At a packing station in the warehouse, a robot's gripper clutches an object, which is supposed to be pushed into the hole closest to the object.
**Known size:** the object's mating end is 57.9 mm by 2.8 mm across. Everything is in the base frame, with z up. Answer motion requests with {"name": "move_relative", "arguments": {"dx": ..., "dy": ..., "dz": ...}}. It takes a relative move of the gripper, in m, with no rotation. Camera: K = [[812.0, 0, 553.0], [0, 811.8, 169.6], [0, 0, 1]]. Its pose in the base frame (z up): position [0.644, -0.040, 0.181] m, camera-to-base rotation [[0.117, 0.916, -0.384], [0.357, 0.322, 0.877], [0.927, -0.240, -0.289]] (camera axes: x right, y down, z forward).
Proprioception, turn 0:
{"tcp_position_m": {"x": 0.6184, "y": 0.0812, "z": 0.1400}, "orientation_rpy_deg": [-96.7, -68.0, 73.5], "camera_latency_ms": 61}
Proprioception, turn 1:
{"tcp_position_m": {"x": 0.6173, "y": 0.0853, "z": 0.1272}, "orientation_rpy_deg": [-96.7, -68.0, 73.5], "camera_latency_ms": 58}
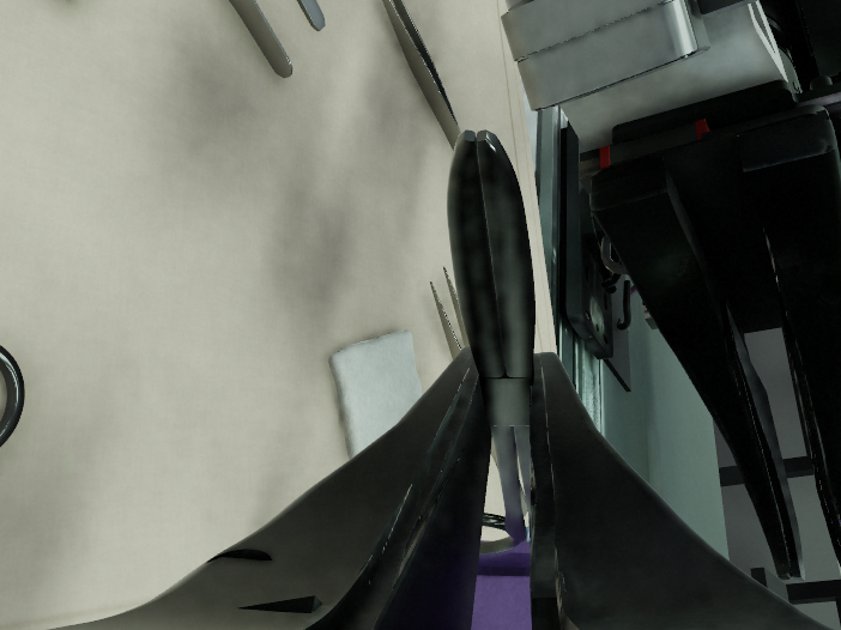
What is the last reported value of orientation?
[-96.7, -68.0, 73.5]
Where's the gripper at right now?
{"x": 0.6173, "y": 0.0853, "z": 0.1272}
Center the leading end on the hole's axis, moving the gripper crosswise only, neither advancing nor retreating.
{"name": "move_relative", "arguments": {"dx": -0.0044, "dy": 0.0015, "dz": -0.0005}}
